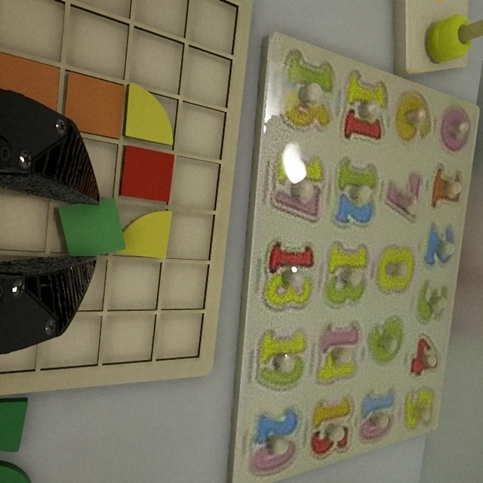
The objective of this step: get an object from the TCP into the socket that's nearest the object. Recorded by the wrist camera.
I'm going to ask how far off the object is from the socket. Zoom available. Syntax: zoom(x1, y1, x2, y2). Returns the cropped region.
zoom(0, 150, 160, 310)
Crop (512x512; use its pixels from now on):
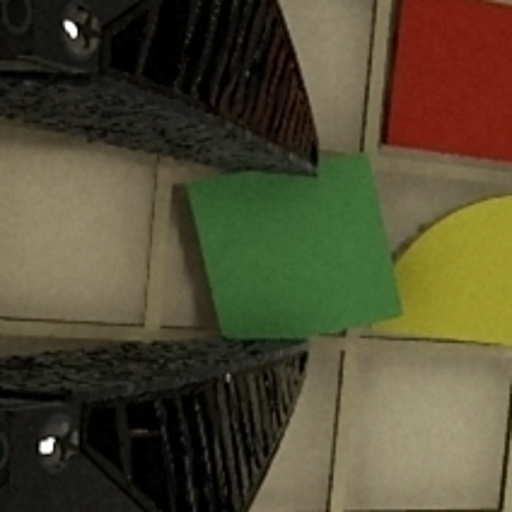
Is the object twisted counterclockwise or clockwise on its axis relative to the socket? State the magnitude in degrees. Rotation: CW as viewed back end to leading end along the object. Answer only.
counterclockwise, 16.6°
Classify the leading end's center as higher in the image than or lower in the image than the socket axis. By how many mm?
lower, 1 mm
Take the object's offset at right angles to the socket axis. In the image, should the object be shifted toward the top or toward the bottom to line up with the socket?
Toward the top
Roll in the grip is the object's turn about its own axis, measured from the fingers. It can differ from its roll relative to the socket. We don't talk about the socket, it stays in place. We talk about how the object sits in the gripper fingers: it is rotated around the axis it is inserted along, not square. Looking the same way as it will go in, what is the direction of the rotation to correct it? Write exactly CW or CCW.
CW
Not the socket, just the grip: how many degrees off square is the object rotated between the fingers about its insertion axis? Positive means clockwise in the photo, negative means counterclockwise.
-15.0°
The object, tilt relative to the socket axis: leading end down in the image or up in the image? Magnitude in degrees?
down, 6.3°
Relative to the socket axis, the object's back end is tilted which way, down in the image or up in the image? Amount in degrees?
up, 6.3°
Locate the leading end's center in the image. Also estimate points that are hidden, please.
[296, 251]
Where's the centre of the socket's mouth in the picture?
[263, 245]
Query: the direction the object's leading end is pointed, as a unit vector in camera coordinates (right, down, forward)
[-0.42, -0.02, 0.91]
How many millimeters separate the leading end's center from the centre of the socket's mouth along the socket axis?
Unclear from nearly end-on: about 0 to 19 mm. A side view would help.
